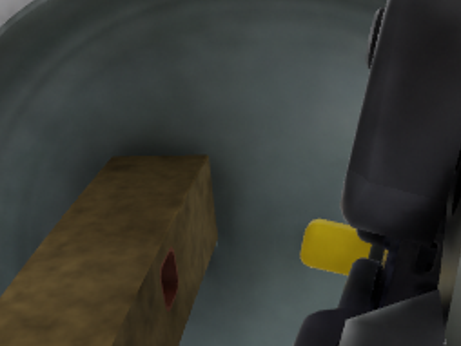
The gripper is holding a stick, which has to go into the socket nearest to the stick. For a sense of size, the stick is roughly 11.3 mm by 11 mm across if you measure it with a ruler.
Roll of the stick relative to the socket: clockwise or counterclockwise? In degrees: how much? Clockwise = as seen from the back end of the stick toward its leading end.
19° clockwise
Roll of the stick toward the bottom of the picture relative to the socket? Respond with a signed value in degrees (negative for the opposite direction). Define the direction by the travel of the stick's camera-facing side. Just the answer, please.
-19
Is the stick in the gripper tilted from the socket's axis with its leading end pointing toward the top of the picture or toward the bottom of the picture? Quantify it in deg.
13° up
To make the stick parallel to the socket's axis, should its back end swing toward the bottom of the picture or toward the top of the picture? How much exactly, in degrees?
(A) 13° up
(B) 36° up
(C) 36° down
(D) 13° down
A
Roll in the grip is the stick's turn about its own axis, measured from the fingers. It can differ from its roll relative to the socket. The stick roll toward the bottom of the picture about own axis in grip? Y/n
no
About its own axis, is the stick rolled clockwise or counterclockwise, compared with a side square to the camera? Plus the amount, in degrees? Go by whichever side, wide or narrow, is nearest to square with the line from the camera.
12° counterclockwise
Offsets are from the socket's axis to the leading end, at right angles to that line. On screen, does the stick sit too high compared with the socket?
Yes
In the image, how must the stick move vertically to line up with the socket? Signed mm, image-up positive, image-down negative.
-9.7 mm
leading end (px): (303,239)
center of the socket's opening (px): (169,279)
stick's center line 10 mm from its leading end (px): (344,249)
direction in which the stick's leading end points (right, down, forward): [-0.97, -0.22, -0.04]
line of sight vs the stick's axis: 85°
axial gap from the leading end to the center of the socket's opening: 3.27 cm
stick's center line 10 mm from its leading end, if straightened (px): (345,240)
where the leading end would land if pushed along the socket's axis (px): (173,239)
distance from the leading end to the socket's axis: 1.03 cm
